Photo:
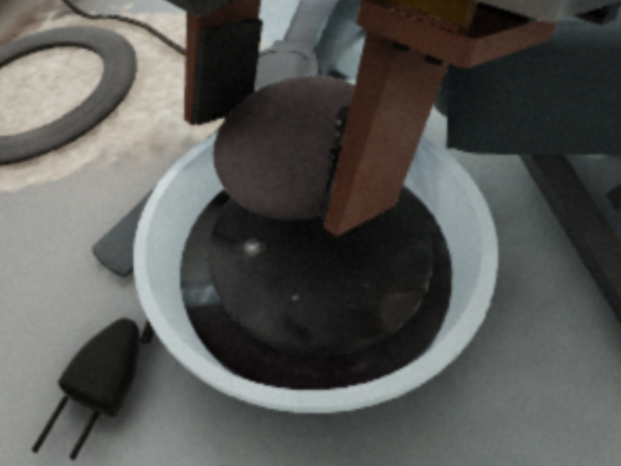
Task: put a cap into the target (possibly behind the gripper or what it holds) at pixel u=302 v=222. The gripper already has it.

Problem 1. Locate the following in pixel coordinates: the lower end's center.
[299, 145]
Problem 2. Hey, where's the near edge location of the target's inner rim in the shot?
[328, 390]
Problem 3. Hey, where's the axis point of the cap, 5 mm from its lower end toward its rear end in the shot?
[296, 135]
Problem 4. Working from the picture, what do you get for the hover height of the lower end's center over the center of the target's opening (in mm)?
14.3
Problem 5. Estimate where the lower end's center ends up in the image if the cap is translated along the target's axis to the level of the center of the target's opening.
[303, 174]
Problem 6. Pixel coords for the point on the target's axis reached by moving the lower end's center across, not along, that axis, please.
[297, 192]
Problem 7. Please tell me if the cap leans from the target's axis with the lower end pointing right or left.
Right
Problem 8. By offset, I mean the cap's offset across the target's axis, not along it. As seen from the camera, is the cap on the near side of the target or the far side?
far
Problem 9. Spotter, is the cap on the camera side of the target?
No
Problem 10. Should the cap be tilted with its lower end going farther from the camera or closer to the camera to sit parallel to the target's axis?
Closer
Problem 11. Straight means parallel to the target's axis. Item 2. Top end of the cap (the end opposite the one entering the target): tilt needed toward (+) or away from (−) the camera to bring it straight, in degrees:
-6°
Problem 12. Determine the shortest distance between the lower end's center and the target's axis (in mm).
20.6
